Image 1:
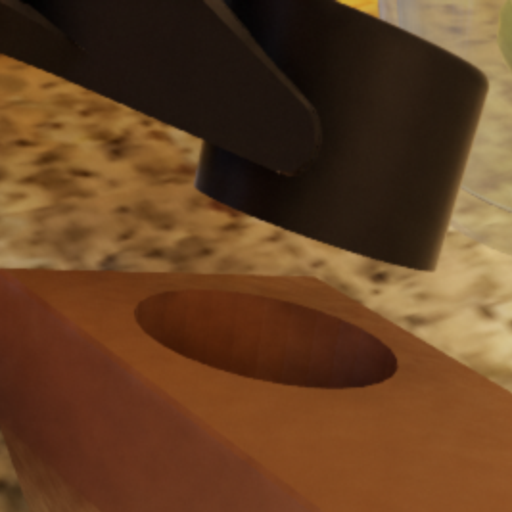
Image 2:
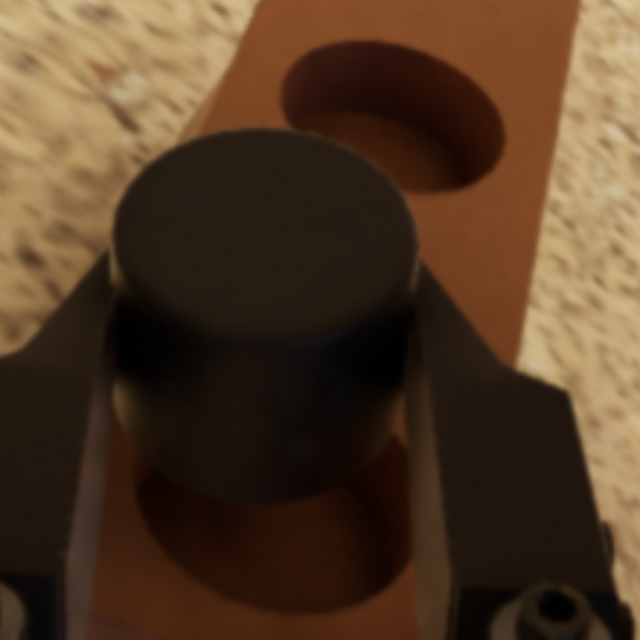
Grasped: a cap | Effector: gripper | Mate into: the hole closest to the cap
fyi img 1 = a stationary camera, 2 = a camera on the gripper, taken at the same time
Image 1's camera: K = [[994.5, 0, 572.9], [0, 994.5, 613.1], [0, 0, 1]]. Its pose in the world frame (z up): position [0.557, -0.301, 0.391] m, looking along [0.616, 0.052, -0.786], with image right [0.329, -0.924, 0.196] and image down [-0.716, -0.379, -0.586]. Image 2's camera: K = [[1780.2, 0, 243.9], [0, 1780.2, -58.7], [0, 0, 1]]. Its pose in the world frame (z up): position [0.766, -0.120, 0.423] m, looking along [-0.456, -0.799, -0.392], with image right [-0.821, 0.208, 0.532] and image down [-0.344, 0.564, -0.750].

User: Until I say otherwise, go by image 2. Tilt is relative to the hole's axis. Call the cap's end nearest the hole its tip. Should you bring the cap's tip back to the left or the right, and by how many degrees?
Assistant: The left, 8.5°
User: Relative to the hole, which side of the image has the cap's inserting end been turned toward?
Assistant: Right
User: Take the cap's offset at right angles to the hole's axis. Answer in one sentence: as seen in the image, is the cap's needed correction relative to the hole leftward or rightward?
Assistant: Its needed correction is rightward.
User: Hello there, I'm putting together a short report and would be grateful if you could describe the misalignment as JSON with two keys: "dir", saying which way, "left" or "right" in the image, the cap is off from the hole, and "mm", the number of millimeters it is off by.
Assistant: {"dir": "left", "mm": 5.3}
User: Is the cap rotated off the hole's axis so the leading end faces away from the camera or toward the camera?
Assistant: Away
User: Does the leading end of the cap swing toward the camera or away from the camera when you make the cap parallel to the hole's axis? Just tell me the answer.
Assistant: Toward
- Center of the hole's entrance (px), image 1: [272, 336]
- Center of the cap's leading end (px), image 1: [320, 228]
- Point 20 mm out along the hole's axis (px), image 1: [293, 177]
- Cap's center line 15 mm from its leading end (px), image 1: [350, 105]
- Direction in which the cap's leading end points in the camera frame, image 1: [-0.34, 0.87, 0.35]
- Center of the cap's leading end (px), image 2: [257, 385]
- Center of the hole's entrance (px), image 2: [279, 483]
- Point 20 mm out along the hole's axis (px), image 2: [316, 362]
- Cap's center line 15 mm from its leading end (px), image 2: [262, 286]
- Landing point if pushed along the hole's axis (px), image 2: [233, 469]
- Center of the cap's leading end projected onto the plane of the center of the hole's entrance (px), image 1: [303, 334]
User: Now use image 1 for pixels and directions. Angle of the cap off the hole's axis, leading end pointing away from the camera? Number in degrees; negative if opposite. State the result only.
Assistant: -7.2
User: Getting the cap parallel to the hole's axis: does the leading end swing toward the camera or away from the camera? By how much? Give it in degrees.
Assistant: Away, 7.2 deg
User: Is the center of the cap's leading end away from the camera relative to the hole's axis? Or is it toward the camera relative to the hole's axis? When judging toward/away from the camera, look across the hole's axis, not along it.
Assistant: Away
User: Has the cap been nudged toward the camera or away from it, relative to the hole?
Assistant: Away from it
